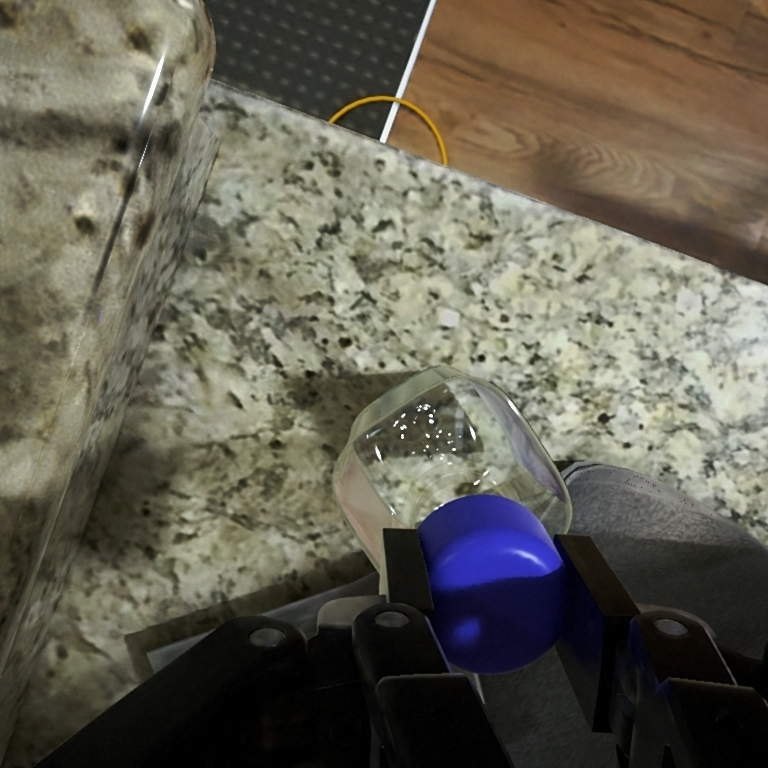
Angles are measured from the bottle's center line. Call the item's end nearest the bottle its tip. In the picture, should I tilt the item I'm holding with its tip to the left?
No
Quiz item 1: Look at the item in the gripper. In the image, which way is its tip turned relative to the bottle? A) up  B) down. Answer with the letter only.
A
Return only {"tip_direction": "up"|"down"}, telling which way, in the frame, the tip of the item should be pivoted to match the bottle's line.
{"tip_direction": "down"}
